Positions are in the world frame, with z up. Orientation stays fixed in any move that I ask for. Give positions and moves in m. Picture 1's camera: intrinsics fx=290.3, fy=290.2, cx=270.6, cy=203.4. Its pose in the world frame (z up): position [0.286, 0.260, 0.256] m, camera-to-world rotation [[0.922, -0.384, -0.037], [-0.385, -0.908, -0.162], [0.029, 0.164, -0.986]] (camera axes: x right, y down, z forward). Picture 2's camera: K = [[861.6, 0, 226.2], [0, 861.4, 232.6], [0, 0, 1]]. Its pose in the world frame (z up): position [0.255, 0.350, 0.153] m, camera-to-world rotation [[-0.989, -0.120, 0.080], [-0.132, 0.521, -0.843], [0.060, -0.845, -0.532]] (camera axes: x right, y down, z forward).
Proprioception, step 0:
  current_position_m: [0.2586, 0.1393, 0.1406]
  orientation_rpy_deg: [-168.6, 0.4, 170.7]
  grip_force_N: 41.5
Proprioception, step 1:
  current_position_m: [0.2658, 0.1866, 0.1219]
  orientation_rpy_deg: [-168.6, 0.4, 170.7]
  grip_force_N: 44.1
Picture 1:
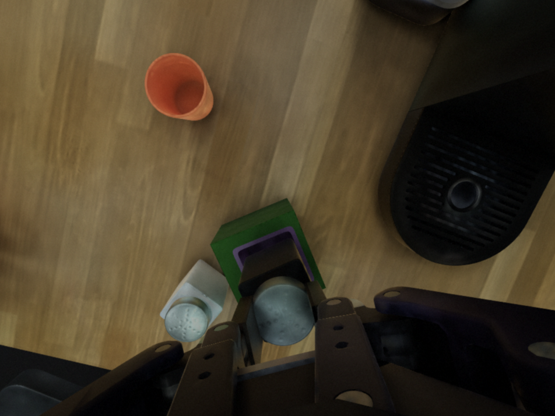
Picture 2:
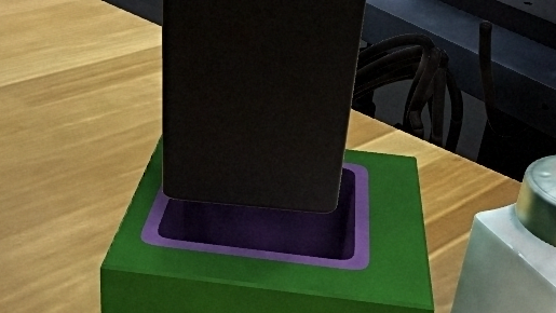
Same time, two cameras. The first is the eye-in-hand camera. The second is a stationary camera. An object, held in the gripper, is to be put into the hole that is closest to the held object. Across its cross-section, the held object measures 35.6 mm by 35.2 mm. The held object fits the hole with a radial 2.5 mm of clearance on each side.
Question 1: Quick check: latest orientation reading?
[-168.6, 0.4, 170.7]
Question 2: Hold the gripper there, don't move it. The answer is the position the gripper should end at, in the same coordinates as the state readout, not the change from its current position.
[0.2658, 0.1866, 0.1219]
